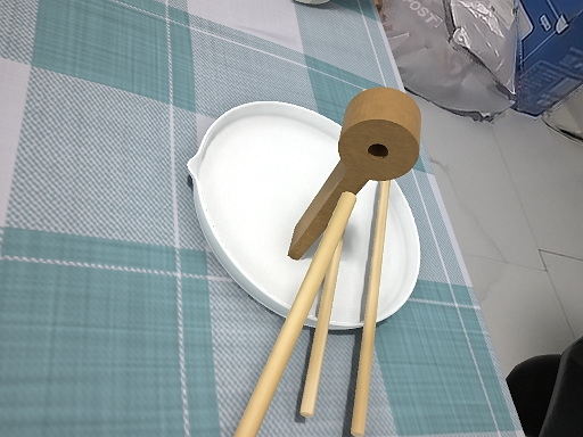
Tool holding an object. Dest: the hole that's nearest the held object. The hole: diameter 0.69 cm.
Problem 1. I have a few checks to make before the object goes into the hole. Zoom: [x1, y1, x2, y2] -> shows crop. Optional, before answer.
[270, 100, 430, 260]
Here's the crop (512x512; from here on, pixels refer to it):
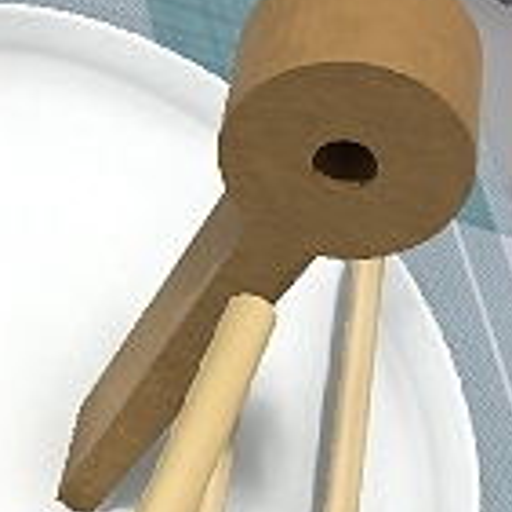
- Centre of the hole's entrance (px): (344,165)
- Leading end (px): (254,307)
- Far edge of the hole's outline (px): (340,190)
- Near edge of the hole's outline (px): (349,140)
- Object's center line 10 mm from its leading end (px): (218,392)
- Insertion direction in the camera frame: [0.20, -0.73, 0.66]
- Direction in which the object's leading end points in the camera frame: [0.39, -0.80, 0.45]

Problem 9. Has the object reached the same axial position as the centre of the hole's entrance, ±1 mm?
No
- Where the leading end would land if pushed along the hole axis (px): (285,134)

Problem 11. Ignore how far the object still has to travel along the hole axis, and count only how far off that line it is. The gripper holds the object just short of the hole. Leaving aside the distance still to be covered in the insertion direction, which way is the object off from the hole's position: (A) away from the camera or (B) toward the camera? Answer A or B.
B

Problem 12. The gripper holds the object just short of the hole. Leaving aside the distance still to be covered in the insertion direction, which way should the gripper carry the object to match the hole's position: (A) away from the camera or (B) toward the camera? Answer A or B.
A

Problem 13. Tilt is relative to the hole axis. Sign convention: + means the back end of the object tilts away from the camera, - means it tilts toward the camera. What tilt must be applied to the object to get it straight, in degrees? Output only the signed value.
-13

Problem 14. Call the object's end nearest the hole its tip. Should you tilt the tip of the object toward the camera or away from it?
away

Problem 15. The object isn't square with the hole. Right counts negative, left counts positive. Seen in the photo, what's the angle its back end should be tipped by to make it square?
-12°

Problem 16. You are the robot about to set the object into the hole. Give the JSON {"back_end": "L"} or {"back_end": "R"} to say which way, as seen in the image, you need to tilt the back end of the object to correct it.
{"back_end": "R"}
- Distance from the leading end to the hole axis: 7 mm
